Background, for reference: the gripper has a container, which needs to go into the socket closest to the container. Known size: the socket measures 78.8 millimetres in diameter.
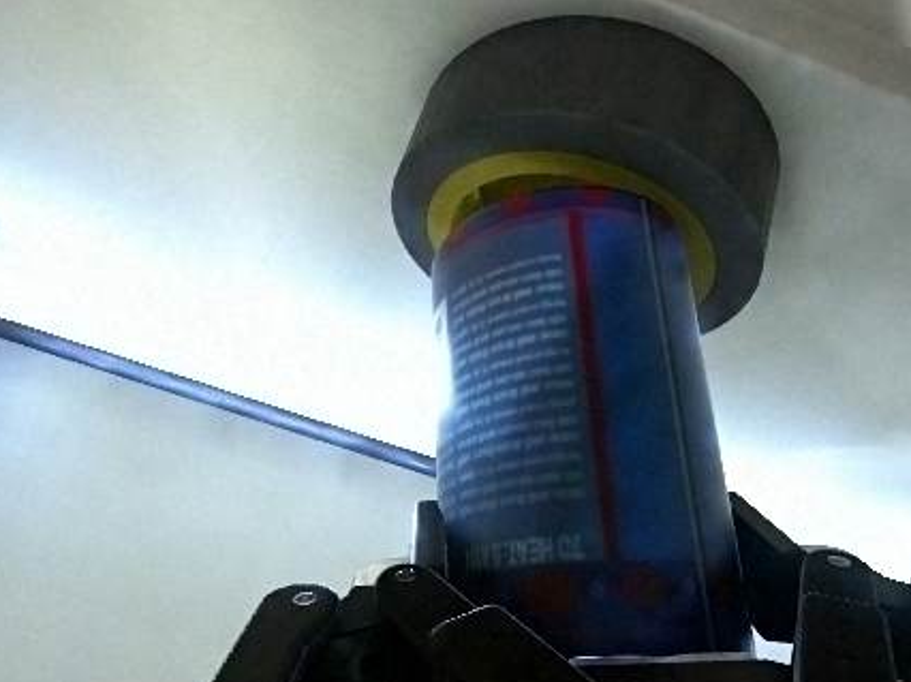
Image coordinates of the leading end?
[553, 269]
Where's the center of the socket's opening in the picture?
[563, 261]
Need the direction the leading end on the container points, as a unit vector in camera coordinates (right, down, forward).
[-0.04, -0.95, 0.31]
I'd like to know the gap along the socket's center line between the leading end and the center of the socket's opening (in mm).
14.6 mm
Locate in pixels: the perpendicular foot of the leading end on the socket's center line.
[552, 299]
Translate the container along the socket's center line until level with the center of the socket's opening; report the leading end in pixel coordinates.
[565, 228]
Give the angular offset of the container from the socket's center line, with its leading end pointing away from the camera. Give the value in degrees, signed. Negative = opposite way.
2
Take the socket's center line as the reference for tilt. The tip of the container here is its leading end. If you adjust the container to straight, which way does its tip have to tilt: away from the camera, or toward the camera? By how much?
Toward the camera, 2 degrees
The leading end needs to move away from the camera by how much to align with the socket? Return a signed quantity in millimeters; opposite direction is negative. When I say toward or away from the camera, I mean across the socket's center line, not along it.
16.9
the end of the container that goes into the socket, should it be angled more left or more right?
right
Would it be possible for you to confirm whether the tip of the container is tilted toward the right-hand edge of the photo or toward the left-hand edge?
It is tilted toward the left-hand edge.
